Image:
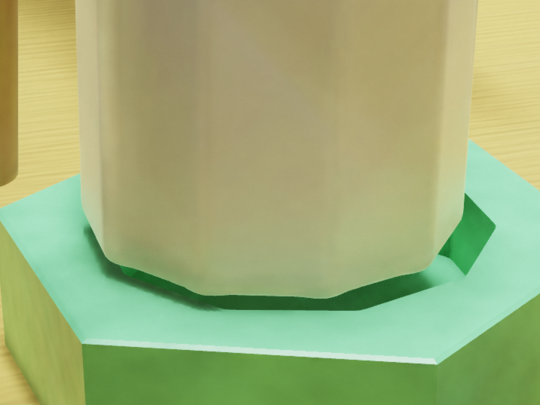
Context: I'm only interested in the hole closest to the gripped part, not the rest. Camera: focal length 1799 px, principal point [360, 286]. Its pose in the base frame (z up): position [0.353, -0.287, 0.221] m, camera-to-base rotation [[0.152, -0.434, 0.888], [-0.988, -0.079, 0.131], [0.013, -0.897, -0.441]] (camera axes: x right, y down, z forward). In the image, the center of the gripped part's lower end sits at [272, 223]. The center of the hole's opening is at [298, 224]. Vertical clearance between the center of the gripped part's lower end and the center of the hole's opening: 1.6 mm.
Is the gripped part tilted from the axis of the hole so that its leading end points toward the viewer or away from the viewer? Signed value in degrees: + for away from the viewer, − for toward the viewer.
0
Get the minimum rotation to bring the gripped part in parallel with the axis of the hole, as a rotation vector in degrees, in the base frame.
[-1, 0, 0]
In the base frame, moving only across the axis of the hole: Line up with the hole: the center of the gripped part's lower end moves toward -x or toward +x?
+x
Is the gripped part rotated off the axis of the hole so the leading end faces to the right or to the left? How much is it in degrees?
Left, 1°
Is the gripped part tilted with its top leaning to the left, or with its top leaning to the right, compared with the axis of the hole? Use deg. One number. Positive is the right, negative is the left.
1
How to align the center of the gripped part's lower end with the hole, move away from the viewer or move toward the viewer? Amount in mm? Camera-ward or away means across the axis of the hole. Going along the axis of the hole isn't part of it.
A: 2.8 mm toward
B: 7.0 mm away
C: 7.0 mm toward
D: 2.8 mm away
D
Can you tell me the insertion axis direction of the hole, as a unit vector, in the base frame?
[0.00, 0.00, -1.00]
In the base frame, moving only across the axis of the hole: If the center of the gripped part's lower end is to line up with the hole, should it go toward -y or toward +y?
-y
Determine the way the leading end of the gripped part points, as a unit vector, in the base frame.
[-0.01, 0.02, -1.00]
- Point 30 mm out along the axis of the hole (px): [297, 97]
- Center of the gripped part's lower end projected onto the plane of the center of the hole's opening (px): [272, 229]
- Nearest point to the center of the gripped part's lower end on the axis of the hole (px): [298, 217]
